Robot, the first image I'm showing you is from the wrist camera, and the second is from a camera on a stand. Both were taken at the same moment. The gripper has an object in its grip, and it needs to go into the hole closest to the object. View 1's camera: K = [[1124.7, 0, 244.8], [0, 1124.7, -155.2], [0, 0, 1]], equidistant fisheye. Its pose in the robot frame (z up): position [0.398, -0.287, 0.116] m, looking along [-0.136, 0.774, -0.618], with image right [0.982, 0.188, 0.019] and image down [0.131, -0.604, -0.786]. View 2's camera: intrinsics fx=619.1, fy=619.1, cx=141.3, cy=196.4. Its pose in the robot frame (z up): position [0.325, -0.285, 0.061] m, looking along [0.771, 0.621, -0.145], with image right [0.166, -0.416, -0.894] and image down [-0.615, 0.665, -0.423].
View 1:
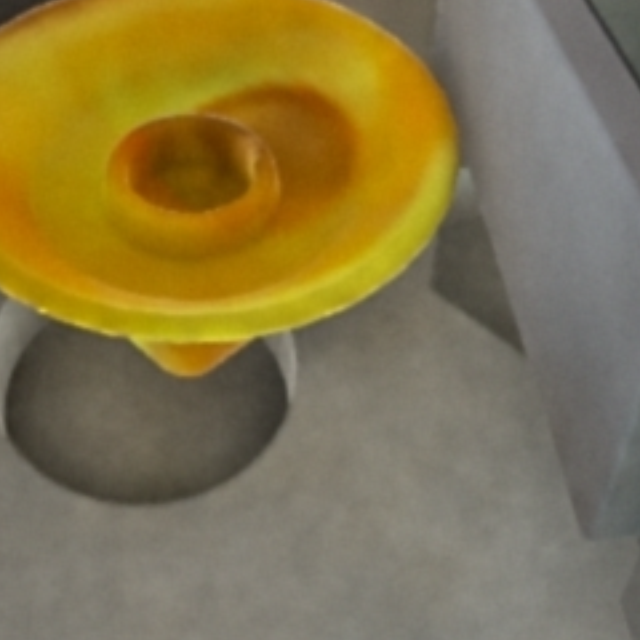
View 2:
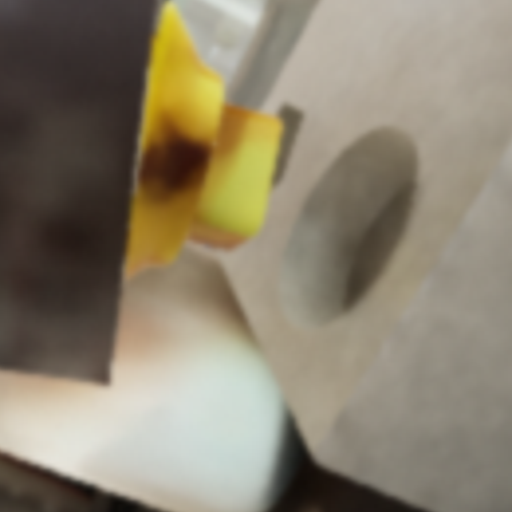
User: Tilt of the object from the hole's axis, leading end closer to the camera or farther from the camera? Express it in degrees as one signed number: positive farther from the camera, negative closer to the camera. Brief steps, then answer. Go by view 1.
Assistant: If it were straight, the object would be seen about 29° from end-on
It's seen about 41° from end-on
Its back end leans 41 - 29 = 12° farther from the camera, so its leading end points closer to the camera
Final answer: -12
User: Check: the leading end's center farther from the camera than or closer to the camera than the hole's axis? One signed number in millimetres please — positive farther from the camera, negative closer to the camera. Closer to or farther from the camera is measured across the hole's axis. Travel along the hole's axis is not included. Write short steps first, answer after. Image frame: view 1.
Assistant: View 1: leading end at (191, 283), hole at (139, 361)
View 2: leading end at (256, 188), hole at (340, 225)
Let g be the gap along the axis, d the offset away from view 1's camera, and s the offset to the right in view 1
s ≈ 4.7 mm
In view 1 it looks 5.6 mm out along the axis: 0.43 g + 0.9 d - 0.05 s = 5.6
In view 2 it looks 10.9 mm out along the axis: 0.9 g + 0.12 d + 0.41 s = 10.9
Solving: g = 9.7 mm, d = 1.8 mm
Final answer: 1.8
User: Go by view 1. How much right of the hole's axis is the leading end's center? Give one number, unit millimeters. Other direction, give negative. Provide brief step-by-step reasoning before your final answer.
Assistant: Leading end at (191, 283), hole at (139, 361)
Gap along the axis ≈ 9.7 mm
Pushed straight in, it lands at (193, 338)
Its miss has a component of 56.1 px right
Scale that way ≈ 11.86 px/mm
Offset = 56.1 / 11.86 = 4.7 mm
Final answer: 4.7
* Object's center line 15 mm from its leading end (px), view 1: (189, 143)
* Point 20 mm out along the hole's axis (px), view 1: (123, 239)
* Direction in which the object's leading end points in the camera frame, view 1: [-0.02, 0.89, 0.45]
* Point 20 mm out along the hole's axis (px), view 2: (191, 152)
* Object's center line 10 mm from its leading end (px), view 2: (178, 167)
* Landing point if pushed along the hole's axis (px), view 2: (322, 221)
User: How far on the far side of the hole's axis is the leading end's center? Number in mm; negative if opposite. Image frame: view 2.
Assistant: 5.1
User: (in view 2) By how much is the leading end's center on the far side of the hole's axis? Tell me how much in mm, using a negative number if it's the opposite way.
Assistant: 5.1
